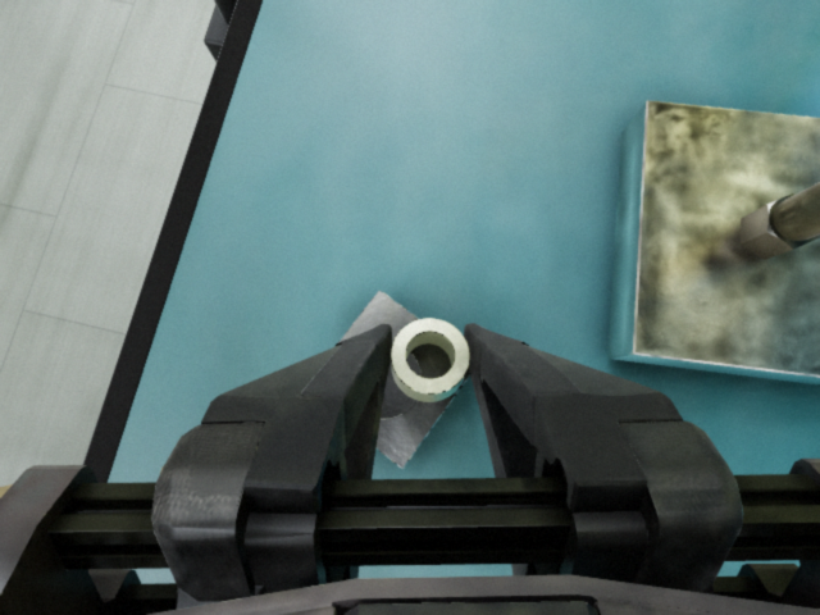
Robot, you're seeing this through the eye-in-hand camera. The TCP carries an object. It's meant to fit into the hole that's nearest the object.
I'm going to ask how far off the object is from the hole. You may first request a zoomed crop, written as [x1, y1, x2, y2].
[280, 200, 580, 500]
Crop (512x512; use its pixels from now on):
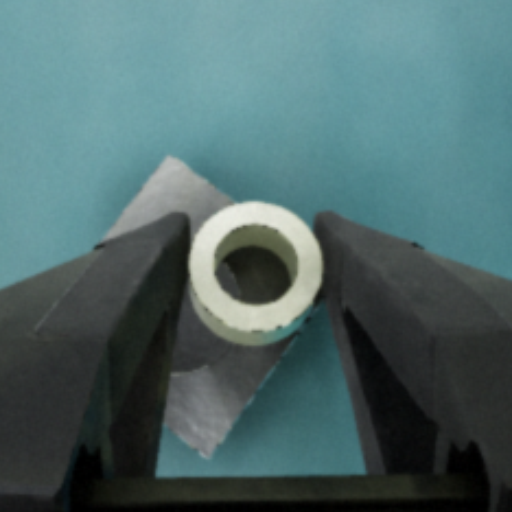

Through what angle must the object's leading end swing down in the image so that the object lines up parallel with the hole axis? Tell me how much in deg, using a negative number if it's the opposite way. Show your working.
Leading end at (252, 282)
10 mm back along its center line: (255, 267)
If it were straight, that would be at (253, 279)
The difference has a component of 12.8 px up in the image
At about 5.42 px/mm, that's 12.8 / 5.42 = 2.4 mm
Its rear end leans asin(2.4 / 10) = 14° that way, so its leading end points down in the image
Answer: -14

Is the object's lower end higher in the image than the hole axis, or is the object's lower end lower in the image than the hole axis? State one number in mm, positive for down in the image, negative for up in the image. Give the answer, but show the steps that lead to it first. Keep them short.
Leading end at (252, 282), hole at (174, 306)
Gap along the axis ≈ 5.7 mm
Pushed straight in, it lands at (252, 284)
Its miss has a component of 22.5 px up in the image
Scale that way ≈ 4.96 px/mm
Offset = 22.5 / 4.96 = 4.5 mm
Answer: -4.5

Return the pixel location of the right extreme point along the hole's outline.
(241, 306)

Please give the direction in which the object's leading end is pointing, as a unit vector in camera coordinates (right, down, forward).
[-0.02, 0.39, 0.92]

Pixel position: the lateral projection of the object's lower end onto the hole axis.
(171, 305)

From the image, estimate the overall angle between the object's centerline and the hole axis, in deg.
14
